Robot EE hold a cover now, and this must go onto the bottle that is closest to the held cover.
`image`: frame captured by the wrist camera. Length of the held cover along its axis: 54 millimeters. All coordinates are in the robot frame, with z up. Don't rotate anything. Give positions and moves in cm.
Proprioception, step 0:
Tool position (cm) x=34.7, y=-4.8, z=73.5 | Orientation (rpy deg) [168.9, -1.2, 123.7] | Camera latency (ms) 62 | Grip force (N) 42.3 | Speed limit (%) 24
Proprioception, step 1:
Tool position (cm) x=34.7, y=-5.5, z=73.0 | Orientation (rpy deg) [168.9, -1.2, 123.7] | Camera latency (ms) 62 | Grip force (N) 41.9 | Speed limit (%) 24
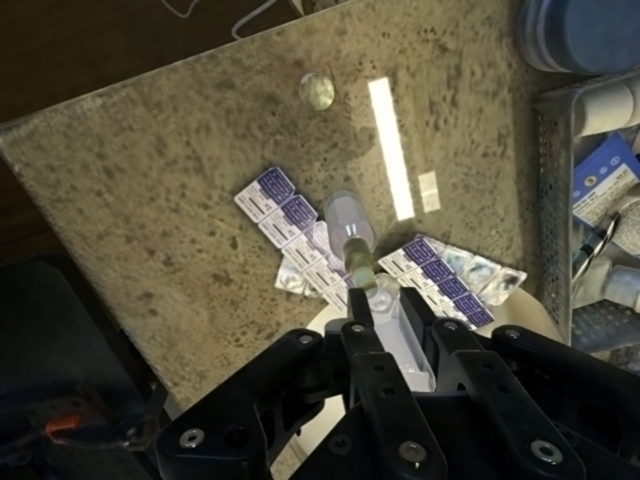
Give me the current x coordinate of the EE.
34.7 cm
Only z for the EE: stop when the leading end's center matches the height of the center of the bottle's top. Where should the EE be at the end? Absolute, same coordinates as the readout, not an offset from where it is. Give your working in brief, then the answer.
Now at x=34.7, y=-5.5, z=73.0
Move by x=0.0, y=0.0, z=-1.7
x: 34.7 + 0.0 = 34.7
y: -5.5 + 0.0 = -5.5
z: 73.0 - 1.7 = 71.3
Final answer: x=34.7, y=-5.5, z=71.3
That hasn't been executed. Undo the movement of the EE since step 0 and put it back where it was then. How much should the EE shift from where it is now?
x=0.0, y=0.7, z=0.5
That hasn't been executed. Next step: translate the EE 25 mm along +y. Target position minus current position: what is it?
x=0.0, y=2.5, z=0.0
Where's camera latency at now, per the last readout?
62 ms
